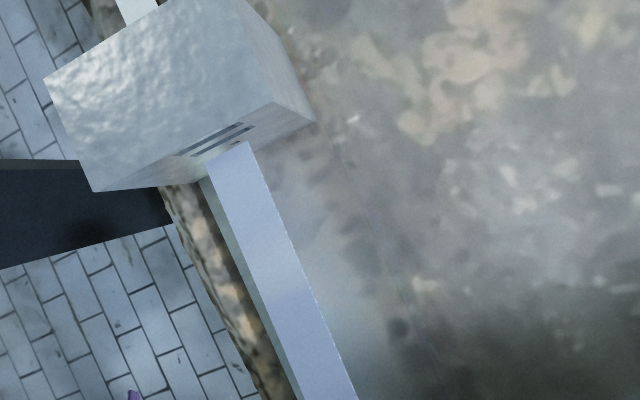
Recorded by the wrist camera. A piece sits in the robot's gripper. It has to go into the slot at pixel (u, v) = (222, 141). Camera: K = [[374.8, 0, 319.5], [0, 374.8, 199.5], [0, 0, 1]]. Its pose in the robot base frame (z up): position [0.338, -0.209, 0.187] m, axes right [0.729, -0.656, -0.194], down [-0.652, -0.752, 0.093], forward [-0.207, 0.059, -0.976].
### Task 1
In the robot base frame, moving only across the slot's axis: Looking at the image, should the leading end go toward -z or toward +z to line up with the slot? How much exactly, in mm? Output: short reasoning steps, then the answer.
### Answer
Move to the right ≈ 0.6 mm, along [0.88, -0.28, -0.38]
Move away from the viewer ≈ 6.8 mm, along [-0.36, 0.12, -0.92]
z: 0.6 × -0.38 + 6.8 × -0.92 = -6.5 mm
Final answer: 6.5 mm -z
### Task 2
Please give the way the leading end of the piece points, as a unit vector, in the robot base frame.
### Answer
[0.31, 0.95, -0.01]
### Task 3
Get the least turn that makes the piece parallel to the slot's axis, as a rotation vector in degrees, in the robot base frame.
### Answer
[1, 0, 0]
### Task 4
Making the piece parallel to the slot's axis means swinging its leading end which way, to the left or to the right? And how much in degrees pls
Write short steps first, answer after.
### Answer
Leading end at (225, 152)
50 mm back along its center line: (279, 277)
If it were straight, that would be at (280, 277)
The difference has a component of 1.3 px to the left
At about 2.77 px/mm, that's 1.3 / 2.77 = 0.5 mm
Its back end leans asin(0.5 / 50) = 1° that way, so its leading end points to the right
Final answer: 1° left
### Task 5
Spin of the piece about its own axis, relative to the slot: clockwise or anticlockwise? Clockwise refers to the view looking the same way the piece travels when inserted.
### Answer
Anticlockwise
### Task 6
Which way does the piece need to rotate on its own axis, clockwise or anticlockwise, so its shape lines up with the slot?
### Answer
Clockwise
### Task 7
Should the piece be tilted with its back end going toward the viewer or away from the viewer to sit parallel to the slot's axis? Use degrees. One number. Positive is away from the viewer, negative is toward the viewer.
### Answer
1
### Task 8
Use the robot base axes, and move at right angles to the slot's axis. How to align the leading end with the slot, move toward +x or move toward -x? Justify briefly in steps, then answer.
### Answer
Move to the right ≈ 0.6 mm, along [0.88, -0.28, -0.38]
Move away from the viewer ≈ 6.8 mm, along [-0.36, 0.12, -0.92]
x: 0.6 × 0.88 + 6.8 × -0.36 = -1.9 mm
Final answer: -x
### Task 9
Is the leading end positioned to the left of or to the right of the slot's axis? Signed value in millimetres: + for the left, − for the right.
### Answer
0.6
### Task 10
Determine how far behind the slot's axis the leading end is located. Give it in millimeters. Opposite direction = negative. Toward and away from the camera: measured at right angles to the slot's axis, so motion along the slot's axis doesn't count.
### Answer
-6.8
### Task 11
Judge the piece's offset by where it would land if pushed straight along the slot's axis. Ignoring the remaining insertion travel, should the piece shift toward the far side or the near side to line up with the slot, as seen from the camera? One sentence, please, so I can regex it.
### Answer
It should shift toward the far side.
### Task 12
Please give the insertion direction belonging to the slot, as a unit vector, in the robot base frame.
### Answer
[0.31, 0.95, 0.00]
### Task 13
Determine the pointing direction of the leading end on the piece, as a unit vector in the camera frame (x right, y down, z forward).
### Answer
[-0.39, -0.92, 0.00]
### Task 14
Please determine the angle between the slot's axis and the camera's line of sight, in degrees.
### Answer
77
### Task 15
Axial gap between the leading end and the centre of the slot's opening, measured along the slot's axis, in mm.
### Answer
5.6 mm
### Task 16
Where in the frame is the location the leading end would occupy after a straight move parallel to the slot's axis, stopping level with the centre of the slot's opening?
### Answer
(219, 138)
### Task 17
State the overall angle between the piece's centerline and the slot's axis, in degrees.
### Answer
1
